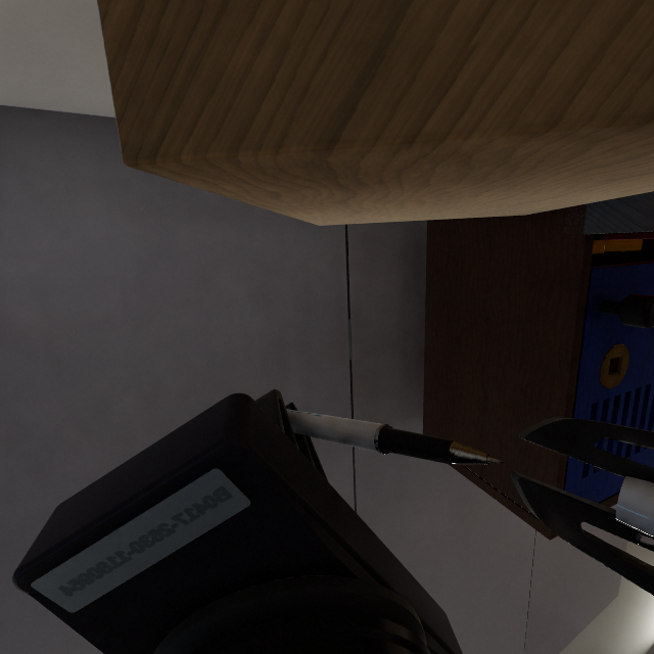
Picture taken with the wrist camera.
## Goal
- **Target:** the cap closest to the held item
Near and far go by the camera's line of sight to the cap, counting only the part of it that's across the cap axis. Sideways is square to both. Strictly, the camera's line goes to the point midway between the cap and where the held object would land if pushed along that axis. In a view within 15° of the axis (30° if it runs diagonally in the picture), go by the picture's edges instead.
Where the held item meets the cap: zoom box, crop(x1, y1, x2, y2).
crop(324, 324, 654, 654)
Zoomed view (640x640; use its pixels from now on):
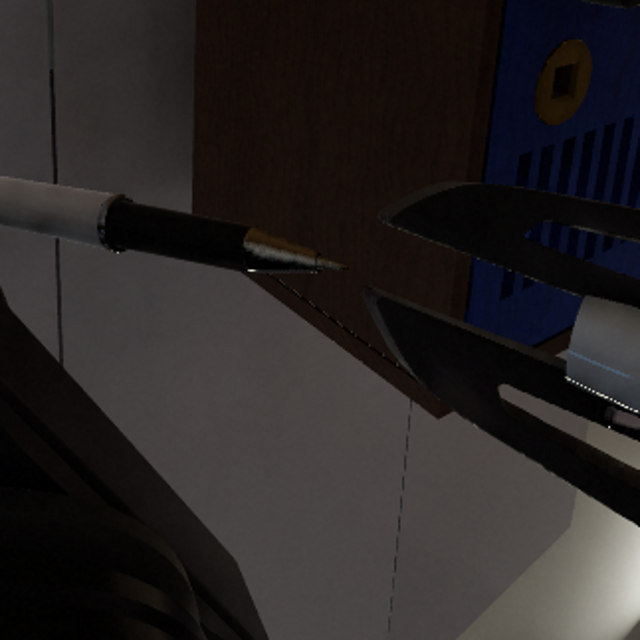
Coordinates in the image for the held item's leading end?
(348, 268)
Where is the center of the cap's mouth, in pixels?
(580, 336)
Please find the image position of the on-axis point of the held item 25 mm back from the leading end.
(178, 235)
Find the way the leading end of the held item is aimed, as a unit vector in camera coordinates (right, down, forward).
[0.67, -0.08, -0.74]
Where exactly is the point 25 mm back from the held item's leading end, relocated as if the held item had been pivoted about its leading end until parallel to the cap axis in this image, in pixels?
(184, 200)
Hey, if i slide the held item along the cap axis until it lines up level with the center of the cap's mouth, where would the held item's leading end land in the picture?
(581, 365)
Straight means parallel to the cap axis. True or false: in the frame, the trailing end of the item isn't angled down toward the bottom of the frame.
False
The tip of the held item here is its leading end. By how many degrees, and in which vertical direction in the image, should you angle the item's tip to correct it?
12° down
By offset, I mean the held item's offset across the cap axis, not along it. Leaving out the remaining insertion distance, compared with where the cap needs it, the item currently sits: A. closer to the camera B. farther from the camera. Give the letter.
B
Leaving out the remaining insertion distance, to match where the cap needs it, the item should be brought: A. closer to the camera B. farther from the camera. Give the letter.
A
